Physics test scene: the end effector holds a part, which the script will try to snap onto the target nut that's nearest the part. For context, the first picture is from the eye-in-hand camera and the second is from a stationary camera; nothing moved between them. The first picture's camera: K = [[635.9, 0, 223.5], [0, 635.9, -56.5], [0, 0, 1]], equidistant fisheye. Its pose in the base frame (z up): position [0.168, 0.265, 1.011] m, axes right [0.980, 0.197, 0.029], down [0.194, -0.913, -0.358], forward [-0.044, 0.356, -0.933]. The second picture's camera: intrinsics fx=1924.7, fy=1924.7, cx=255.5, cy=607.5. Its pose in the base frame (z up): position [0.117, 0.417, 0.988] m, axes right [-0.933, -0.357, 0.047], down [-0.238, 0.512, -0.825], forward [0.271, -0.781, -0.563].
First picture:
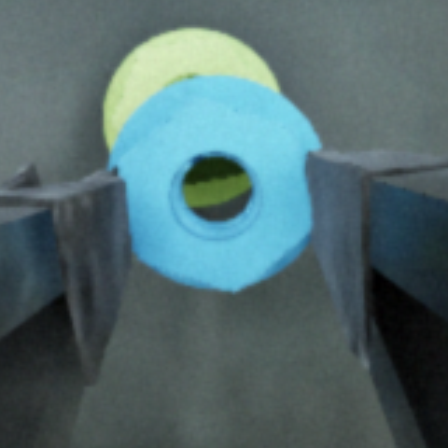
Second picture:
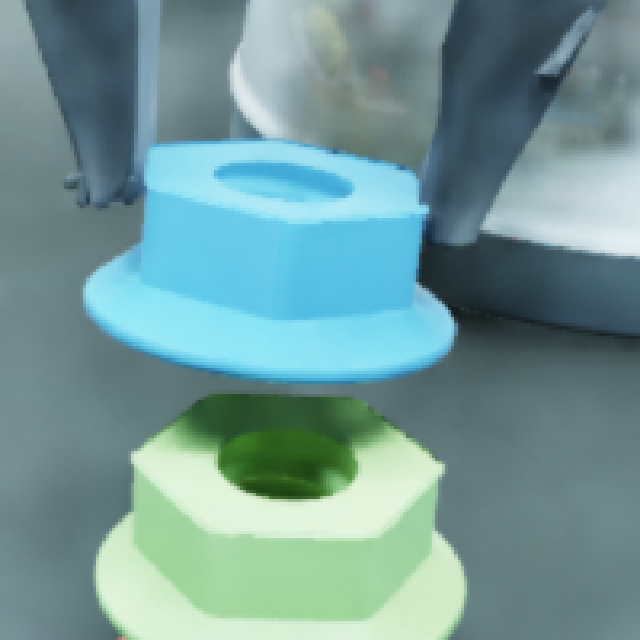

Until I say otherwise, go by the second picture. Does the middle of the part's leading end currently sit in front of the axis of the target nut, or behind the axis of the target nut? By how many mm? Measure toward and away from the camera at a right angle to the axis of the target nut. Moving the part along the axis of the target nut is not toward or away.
Behind, 12.8 mm

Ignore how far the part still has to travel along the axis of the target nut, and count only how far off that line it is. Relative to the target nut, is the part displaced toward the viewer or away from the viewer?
Away from the viewer

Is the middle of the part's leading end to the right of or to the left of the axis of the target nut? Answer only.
Left

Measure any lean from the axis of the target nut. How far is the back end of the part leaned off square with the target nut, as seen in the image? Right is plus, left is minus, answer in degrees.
3°

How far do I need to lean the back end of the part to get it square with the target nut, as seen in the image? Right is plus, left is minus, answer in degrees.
-3°

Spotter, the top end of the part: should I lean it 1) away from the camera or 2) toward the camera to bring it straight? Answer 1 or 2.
2

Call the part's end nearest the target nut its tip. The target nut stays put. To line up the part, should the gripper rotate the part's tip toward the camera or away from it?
Rotate the tip 7° away from the camera.

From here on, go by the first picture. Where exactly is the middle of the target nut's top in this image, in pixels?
(192, 110)

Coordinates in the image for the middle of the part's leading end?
(217, 183)

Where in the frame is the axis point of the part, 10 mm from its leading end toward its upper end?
(216, 193)

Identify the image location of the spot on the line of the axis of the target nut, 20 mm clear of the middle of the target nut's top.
(189, 95)

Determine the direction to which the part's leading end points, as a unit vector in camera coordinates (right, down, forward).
[0.01, 0.23, 0.97]

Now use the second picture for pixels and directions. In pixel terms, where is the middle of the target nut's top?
(287, 460)

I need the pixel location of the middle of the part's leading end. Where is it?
(269, 319)

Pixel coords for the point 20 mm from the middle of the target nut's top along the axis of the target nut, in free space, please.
(301, 251)

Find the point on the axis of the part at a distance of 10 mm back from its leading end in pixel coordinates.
(280, 213)

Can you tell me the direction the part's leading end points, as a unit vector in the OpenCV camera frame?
[-0.10, 0.88, 0.45]

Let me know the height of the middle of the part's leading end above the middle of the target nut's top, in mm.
7.5 mm

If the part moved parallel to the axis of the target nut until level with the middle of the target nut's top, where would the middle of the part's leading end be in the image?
(265, 391)

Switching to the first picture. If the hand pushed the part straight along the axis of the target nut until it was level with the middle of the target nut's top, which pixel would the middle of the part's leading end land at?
(216, 183)

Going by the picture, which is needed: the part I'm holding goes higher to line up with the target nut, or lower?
higher

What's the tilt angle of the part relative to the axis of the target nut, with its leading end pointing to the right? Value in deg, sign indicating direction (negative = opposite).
2
